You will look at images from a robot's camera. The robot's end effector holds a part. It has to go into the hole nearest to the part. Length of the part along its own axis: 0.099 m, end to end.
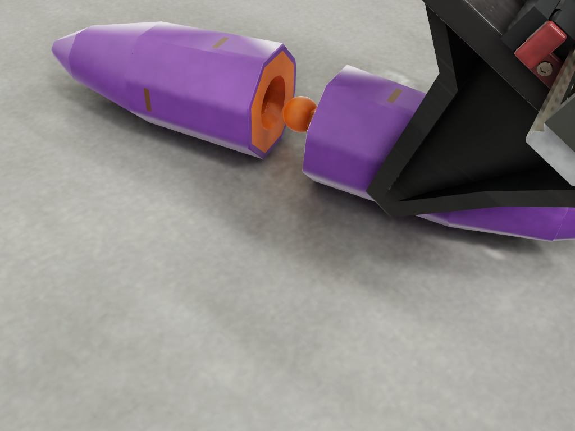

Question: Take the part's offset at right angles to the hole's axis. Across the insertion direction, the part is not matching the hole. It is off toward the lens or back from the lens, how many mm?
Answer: Toward the lens, 1.5 mm.

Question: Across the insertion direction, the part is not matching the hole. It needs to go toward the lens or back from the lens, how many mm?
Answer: Back from the lens, 1.5 mm.

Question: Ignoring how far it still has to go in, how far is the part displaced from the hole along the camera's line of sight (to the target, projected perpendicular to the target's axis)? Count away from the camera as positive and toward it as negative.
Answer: -1.5 mm

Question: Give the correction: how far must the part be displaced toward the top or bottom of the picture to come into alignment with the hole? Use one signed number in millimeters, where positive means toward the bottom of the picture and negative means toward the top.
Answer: -0.9 mm

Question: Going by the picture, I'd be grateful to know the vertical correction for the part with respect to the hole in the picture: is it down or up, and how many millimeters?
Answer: Up, 0.9 mm

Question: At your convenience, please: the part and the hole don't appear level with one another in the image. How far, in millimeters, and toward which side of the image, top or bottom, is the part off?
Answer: Toward the bottom, 0.9 mm

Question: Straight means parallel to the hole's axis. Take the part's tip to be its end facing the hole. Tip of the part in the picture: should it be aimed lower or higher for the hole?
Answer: lower

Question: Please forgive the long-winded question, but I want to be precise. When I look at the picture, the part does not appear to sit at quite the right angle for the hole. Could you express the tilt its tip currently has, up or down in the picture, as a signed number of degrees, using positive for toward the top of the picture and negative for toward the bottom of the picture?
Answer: +4°
